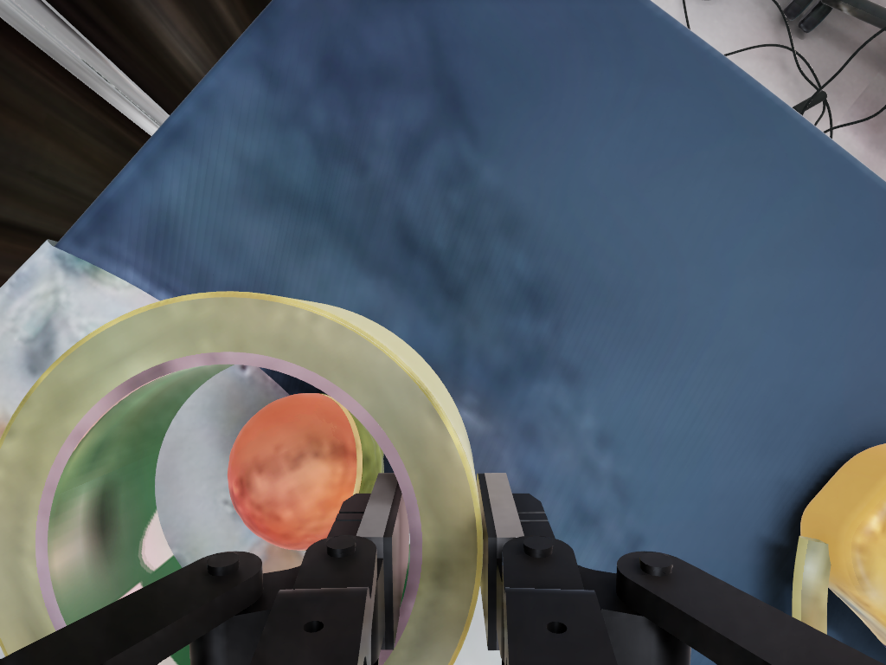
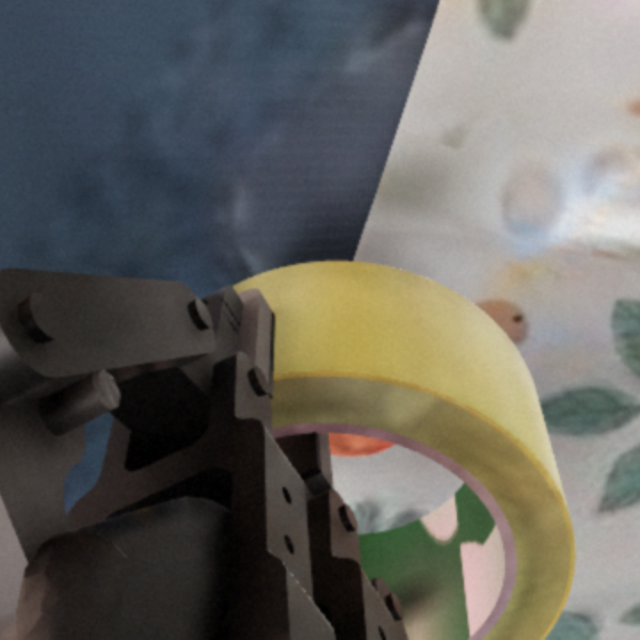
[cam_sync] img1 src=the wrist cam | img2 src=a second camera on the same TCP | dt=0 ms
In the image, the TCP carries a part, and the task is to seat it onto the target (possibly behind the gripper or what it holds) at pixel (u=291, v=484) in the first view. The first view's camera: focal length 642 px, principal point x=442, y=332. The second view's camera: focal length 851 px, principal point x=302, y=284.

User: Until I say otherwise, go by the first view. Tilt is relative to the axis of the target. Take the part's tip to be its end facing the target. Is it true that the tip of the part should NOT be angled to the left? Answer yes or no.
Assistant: no

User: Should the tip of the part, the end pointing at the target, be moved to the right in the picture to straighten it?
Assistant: No

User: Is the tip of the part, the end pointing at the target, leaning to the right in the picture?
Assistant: Yes

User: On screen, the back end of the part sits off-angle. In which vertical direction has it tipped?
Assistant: Down

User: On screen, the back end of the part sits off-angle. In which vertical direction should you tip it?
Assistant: Up

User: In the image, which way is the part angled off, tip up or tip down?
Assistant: Tip up
